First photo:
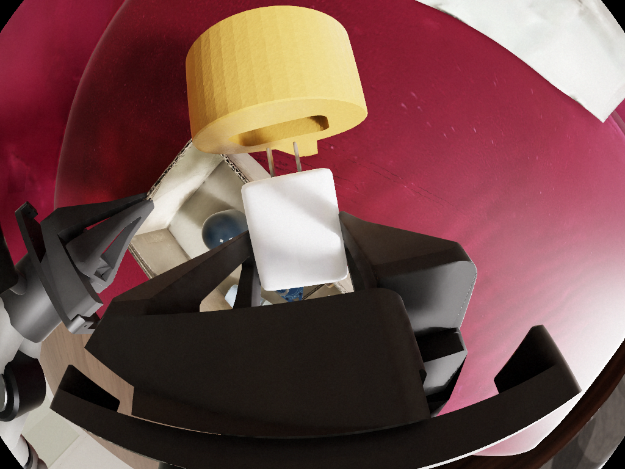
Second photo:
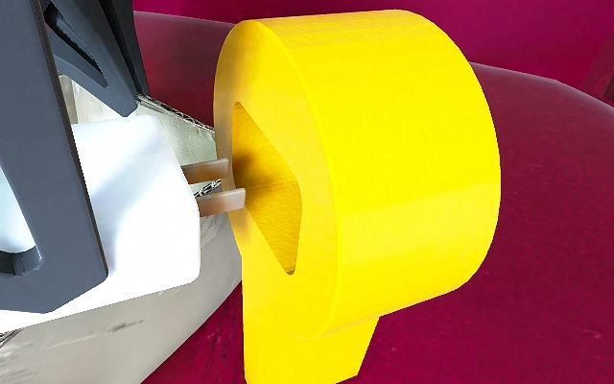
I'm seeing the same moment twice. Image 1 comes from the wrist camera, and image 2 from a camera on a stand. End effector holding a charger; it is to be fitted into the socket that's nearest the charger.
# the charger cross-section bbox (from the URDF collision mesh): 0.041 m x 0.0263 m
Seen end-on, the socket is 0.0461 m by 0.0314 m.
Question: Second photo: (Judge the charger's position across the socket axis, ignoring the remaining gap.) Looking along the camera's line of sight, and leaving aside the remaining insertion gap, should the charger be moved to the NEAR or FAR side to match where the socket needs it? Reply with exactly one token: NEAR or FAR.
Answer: FAR

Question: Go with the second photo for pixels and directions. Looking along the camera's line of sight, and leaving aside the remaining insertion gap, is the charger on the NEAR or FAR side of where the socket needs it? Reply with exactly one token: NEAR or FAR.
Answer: NEAR

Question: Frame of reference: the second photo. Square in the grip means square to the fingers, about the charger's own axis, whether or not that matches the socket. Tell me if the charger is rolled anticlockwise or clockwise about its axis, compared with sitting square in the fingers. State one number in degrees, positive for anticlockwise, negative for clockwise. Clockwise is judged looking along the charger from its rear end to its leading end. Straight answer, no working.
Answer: -0.8

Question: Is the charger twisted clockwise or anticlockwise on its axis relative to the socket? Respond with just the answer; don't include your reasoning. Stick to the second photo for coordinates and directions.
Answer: clockwise
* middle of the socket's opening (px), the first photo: [280, 132]
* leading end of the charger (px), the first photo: [281, 145]
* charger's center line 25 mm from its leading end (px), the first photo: [290, 197]
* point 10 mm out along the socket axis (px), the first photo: [284, 152]
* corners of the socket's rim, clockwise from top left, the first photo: [223, 138], [326, 113], [330, 129], [248, 147]
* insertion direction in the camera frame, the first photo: [-0.18, -0.97, -0.16]
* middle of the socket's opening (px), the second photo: [261, 185]
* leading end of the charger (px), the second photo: [236, 182]
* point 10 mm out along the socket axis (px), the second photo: [225, 192]
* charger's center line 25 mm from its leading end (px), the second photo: [136, 201]
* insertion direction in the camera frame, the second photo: [0.89, -0.20, 0.40]
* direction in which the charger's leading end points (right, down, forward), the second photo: [0.89, -0.19, 0.40]
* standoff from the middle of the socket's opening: 7 mm
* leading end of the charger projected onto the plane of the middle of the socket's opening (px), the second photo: [261, 177]
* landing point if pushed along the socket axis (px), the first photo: [279, 131]

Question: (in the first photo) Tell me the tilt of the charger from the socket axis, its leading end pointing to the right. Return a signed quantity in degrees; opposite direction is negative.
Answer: 0.1

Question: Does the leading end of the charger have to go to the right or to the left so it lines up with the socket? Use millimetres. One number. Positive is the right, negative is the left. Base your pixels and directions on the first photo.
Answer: 1

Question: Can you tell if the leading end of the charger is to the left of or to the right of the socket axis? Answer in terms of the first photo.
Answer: left
